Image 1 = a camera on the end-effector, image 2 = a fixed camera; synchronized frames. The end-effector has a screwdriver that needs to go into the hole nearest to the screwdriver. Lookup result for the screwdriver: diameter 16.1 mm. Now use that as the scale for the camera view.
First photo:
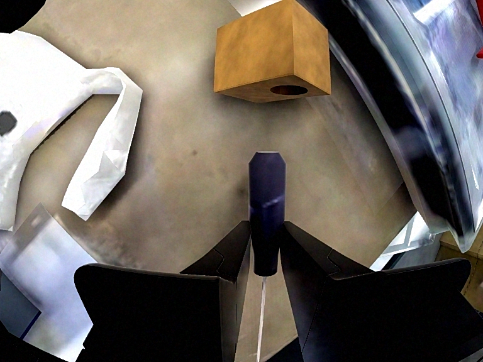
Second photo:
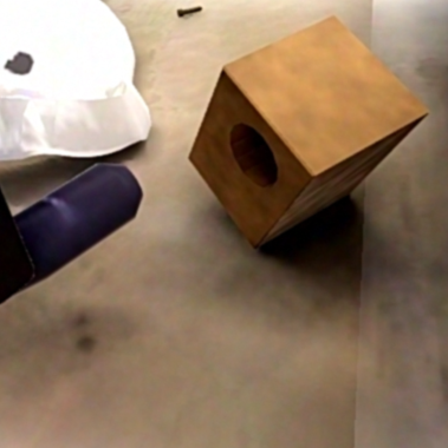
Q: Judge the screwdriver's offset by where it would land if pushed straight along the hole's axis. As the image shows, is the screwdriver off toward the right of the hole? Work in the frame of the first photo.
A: No

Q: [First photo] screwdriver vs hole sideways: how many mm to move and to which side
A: 8.7 mm, right

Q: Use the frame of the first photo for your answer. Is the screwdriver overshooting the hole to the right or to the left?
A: left

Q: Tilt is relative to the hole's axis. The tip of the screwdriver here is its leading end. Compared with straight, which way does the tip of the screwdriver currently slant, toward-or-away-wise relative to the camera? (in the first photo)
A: Toward the camera

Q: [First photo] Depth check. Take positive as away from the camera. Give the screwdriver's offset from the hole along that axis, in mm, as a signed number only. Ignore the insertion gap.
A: -5.4

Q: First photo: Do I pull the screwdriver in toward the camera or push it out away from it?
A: Push it out away from the camera, 5.4 mm.

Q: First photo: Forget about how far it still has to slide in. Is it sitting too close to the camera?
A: Yes
